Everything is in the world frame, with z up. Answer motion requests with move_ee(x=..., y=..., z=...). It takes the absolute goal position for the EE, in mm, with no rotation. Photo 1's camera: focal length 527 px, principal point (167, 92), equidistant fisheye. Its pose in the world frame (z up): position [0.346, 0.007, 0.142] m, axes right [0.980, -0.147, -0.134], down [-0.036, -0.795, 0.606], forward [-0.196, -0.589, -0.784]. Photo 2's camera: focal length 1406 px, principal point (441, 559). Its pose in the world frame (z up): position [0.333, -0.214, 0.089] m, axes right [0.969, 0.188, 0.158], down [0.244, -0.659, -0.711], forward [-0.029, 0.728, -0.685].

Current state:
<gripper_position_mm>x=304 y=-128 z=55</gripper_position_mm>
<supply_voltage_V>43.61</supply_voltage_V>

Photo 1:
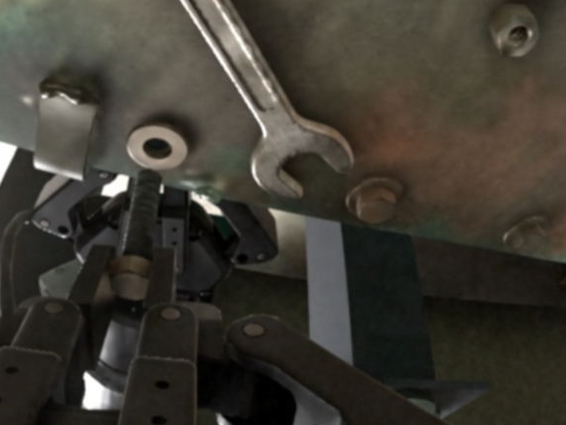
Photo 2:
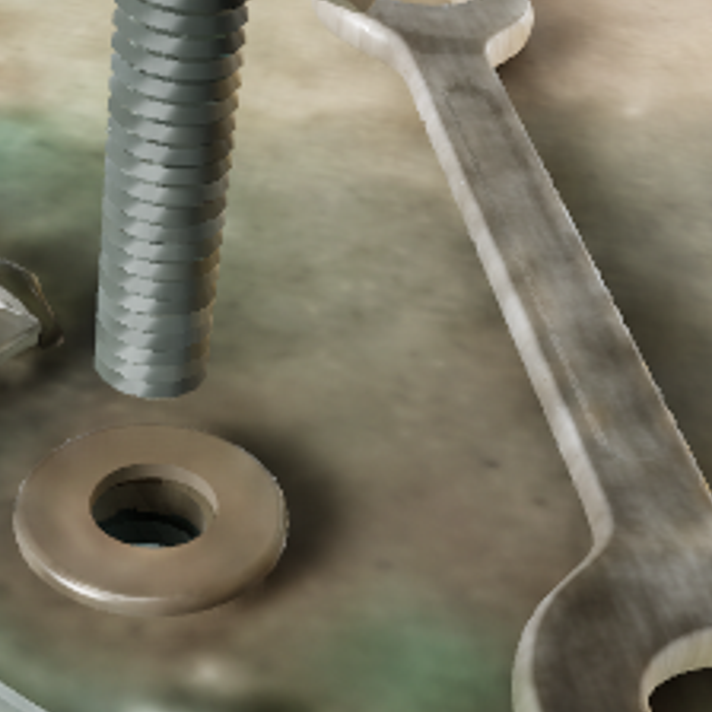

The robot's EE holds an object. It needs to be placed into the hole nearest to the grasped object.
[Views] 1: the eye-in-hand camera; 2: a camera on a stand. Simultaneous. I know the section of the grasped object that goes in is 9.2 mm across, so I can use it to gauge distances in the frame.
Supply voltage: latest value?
43.61 V
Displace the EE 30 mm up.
move_ee(x=304, y=-128, z=85)
